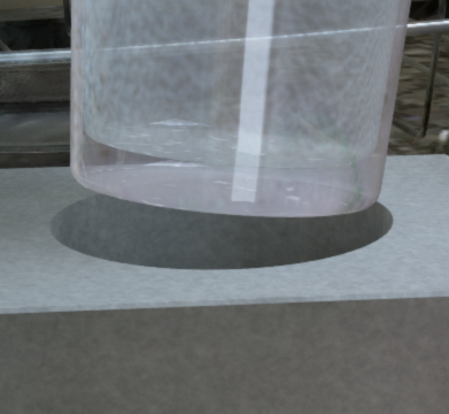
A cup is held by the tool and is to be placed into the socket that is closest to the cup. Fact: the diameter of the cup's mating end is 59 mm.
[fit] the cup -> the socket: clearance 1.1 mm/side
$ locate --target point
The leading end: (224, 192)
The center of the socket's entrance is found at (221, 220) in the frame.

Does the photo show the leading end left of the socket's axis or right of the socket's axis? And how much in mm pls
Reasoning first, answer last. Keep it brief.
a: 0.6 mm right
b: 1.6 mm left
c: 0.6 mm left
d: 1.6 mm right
Leading end at (224, 192), socket at (221, 220)
Gap along the axis ≈ 5.3 mm
Pushed straight in, it lands at (225, 221)
Its miss has a component of 3.4 px right
Scale that way ≈ 5.6 px/mm
Offset = 3.4 / 5.6 = 0.6 mm
Answer: a
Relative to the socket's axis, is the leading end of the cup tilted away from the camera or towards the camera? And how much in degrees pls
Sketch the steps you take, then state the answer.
If it were straight, the cup would be seen about 75° from end-on
It's seen about 82° from end-on
Its back end leans 82 - 75 = 7° away from the camera, so its leading end points towards the camera
Answer: 7° towards
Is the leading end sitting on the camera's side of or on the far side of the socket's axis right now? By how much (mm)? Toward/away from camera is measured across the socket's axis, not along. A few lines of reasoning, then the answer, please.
Leading end at (224, 192), socket at (221, 220)
Gap along the axis ≈ 5.3 mm
Pushed straight in, it lands at (225, 221)
Its miss has a component of 0.9 px towards the camera
Scale that way ≈ 1.49 px/mm
Offset = 0.9 / 1.49 = 0.6 mm
Answer: 0.6 mm to the camera's side
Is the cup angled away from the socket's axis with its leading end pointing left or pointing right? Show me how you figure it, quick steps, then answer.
Leading end at (224, 192)
30 mm back along its center line: (238, 23)
If it were straight, that would be at (221, 25)
The difference has a component of 17.4 px right
At about 5.72 px/mm, that's 17.4 / 5.72 = 3.0 mm
Its back end leans asin(3.0 / 30) = 6° that way, so its leading end points left
Answer: Left
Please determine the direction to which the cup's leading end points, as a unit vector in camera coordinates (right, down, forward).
[-0.09, 0.98, 0.15]
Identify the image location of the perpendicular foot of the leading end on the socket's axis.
(221, 191)
